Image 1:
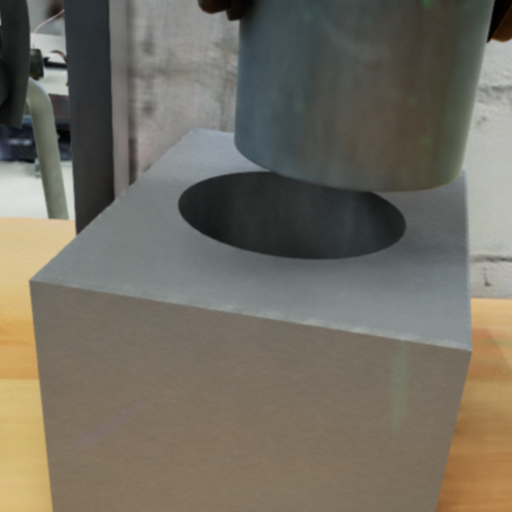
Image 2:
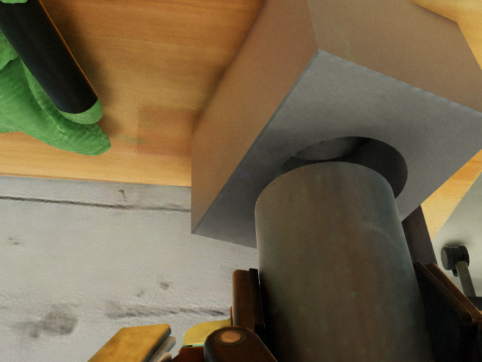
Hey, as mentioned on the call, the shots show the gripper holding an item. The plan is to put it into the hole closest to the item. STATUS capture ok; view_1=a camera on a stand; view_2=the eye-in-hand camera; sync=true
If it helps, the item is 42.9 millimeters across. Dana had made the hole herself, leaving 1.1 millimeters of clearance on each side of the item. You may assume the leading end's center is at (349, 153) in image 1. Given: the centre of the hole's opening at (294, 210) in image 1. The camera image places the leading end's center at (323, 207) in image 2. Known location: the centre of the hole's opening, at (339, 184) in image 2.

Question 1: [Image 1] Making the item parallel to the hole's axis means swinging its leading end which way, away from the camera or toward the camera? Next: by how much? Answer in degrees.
1 degree away

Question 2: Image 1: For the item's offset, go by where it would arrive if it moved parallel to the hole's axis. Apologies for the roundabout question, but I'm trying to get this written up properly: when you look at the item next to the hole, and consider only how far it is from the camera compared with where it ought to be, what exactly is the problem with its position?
It's too close to the camera
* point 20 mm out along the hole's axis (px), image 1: (302, 109)
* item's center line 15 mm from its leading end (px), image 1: (359, 71)
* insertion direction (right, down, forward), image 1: [-0.13, 0.84, 0.52]
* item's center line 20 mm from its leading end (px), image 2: (332, 262)
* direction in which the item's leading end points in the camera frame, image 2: [-0.04, -0.77, 0.64]
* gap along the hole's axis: 13.5 mm
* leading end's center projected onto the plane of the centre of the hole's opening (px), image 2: (317, 174)
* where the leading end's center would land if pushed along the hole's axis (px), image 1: (341, 220)

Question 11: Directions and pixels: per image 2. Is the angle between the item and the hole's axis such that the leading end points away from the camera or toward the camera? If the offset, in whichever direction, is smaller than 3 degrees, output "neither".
neither
